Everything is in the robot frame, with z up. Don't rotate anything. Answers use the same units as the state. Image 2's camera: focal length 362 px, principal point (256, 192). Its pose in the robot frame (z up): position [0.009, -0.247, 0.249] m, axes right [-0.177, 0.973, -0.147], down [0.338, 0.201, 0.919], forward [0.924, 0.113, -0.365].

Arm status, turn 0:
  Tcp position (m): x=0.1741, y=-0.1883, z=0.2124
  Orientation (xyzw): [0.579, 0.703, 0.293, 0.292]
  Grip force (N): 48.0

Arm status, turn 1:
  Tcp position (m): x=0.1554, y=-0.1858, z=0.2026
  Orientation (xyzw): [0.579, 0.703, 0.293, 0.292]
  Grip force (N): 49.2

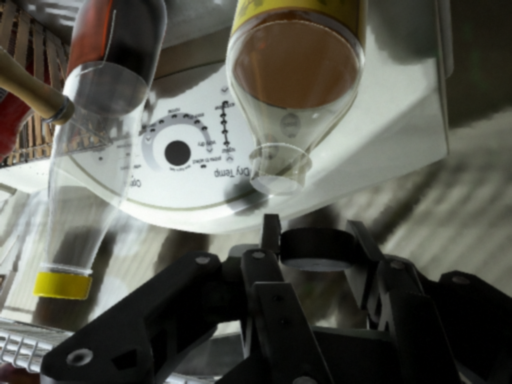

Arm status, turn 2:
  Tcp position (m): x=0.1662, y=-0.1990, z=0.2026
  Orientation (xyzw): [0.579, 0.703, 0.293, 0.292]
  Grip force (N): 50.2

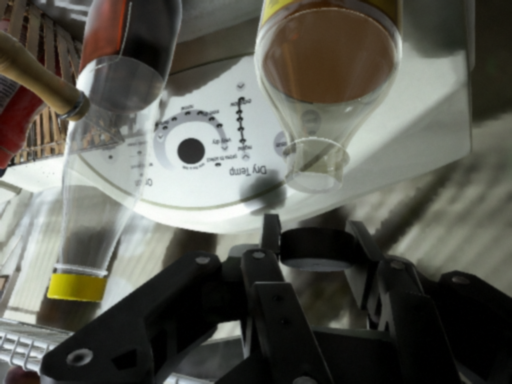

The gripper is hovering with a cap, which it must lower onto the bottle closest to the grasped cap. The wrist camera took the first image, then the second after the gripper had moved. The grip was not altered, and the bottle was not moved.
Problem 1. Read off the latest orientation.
[0.579, 0.703, 0.293, 0.292]
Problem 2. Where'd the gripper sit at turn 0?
x=0.1741, y=-0.1883, z=0.2124
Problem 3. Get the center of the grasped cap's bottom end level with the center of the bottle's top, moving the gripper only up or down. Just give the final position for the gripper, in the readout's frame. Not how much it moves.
x=0.1662, y=-0.1990, z=0.1810
